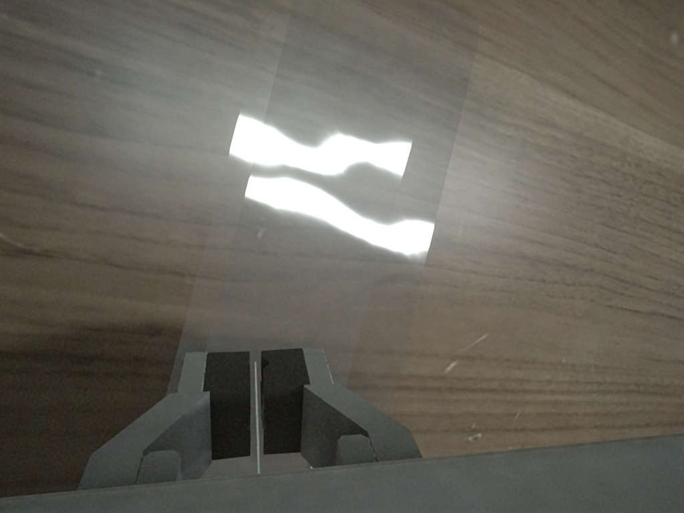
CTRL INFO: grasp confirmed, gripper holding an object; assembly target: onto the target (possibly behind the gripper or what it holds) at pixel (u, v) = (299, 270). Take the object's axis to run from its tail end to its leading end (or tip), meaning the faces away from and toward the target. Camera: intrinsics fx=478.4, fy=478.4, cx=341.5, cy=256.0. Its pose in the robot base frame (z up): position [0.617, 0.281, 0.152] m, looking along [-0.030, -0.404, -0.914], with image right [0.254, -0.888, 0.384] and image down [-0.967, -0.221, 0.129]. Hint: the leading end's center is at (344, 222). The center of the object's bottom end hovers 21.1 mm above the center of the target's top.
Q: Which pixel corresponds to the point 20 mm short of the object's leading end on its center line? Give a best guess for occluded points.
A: (374, 221)
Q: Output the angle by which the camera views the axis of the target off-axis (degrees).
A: 20°
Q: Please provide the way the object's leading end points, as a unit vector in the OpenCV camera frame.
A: [-0.39, -0.05, 0.92]
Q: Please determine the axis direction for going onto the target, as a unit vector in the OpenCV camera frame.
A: [-0.38, -0.13, 0.91]
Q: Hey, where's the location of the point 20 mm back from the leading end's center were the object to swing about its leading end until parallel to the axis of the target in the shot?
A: (374, 227)
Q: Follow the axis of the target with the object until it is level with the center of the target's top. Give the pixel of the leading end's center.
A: (319, 218)
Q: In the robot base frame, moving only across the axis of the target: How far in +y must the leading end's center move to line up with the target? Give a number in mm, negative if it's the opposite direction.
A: 2.4
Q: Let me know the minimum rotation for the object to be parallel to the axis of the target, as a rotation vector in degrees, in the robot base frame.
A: [1, -4, 0]
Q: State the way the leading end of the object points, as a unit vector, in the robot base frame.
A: [-0.07, -0.02, -1.00]
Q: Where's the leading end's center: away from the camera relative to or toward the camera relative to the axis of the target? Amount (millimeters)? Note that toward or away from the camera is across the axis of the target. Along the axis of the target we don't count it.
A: Away, 1.2 mm
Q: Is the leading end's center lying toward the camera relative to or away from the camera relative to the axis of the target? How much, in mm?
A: Away, 1.2 mm
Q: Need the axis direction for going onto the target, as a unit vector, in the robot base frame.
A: [0.00, 0.00, -1.00]
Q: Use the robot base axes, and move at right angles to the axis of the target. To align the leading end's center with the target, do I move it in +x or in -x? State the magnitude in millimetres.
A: -x, 18.3 mm
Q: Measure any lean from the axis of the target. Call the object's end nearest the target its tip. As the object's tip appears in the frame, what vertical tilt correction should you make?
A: Tip tilted up
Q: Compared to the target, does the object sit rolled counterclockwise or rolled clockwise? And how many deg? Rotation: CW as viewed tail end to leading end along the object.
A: Clockwise, 1°
